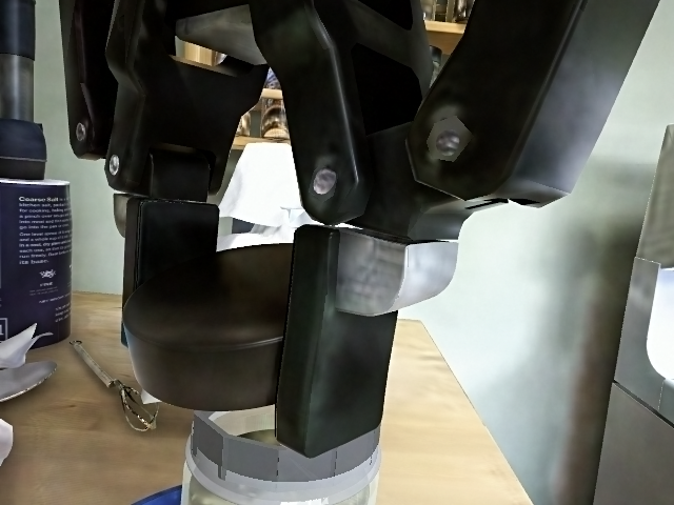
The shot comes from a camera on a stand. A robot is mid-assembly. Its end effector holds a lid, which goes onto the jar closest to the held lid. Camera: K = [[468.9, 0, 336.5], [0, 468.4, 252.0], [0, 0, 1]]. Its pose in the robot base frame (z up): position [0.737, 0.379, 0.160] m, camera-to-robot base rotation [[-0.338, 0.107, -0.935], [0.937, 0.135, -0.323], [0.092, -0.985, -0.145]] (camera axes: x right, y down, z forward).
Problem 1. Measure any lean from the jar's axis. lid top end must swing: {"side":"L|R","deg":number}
{"side":"R","deg":10.5}
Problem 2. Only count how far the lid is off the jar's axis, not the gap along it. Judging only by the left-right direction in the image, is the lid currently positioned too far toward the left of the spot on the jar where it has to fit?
Yes
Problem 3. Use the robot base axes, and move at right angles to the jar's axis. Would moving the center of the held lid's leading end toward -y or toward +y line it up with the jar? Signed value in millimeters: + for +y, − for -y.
4.6
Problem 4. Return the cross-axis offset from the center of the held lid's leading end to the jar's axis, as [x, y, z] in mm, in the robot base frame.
[-11.0, 4.6, 0.0]
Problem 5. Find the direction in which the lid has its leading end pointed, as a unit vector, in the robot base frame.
[-0.24, 0.08, -0.97]
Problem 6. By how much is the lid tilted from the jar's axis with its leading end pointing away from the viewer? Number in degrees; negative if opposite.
10.7
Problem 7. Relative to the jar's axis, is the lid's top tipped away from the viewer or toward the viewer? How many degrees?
10.7° toward
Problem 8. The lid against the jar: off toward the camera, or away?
toward the camera
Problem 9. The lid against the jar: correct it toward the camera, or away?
away
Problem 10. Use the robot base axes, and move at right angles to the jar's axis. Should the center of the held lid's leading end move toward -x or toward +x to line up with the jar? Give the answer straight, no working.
-x
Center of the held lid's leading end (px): [255, 336]
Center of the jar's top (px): [289, 397]
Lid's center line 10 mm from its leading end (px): [249, 295]
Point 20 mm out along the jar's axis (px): [296, 319]
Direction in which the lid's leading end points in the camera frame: [0.07, 0.94, 0.34]
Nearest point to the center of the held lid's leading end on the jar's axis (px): [295, 327]
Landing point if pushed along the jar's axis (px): [250, 411]
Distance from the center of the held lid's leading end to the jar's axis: 11.9 mm
